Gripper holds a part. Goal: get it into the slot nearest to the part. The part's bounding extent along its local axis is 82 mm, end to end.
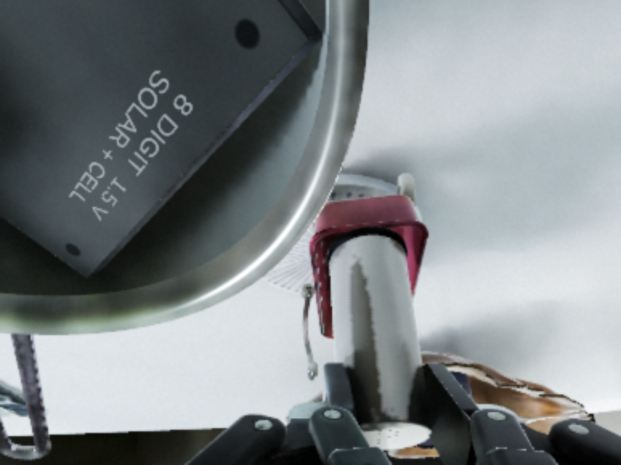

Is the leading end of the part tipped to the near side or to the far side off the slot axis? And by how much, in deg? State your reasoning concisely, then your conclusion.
Leading end at [366, 253]
50 mm back along its center line: [376, 355]
If it were straight, that would be at [377, 360]
The difference has a component of 3.8 px to the near side
At about 1.03 px/mm, that's 3.8 / 1.03 = 3.7 mm
Its tail end leans asin(3.7 / 50) = 4° that way, so its leading end points to the far side
Answer: Far side, 4 degrees
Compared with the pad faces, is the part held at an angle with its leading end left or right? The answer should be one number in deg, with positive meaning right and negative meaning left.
-1
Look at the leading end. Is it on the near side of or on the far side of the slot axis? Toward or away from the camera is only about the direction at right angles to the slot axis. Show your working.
Leading end at [366, 253], slot at [365, 292]
Gap along the axis ≈ 1.7 mm
Pushed straight in, it lands at [366, 250]
Its miss has a component of 41.8 px to the near side
Scale that way ≈ 1.2 px/mm
Offset = 41.8 / 1.2 = 34.8 mm
Answer: Near side
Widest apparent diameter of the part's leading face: 80 px
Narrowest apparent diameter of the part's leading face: 52 px
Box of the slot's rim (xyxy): [313, 225, 426, 338]
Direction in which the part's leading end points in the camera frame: [0.00, -0.88, 0.48]
